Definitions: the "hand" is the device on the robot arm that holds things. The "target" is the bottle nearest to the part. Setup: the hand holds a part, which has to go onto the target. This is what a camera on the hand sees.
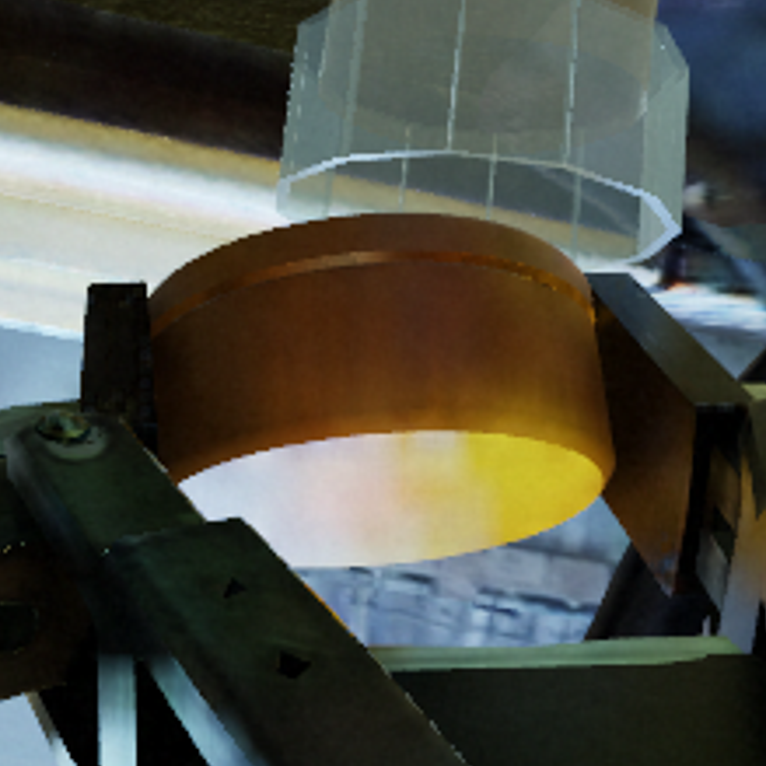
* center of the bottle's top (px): (468, 220)
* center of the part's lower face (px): (357, 318)
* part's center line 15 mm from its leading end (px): (369, 435)
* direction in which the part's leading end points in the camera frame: [-0.03, -0.87, 0.49]
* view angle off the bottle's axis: 72.6 degrees
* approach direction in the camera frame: [0.14, -0.96, 0.26]
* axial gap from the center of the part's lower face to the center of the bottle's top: 13.3 mm
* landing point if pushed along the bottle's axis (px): (368, 213)
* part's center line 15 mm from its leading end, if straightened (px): (343, 442)
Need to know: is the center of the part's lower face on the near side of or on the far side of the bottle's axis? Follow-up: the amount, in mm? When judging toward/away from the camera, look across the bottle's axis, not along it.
1.0 mm to the far side
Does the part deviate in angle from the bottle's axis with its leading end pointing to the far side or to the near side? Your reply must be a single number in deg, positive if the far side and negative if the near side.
12.5
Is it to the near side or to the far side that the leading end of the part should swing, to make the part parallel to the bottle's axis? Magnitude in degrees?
12.5 degrees to the near side
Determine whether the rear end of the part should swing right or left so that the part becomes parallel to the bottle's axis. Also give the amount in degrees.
11.5 degrees left
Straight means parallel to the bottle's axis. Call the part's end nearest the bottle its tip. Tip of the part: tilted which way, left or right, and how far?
11.5° to the left
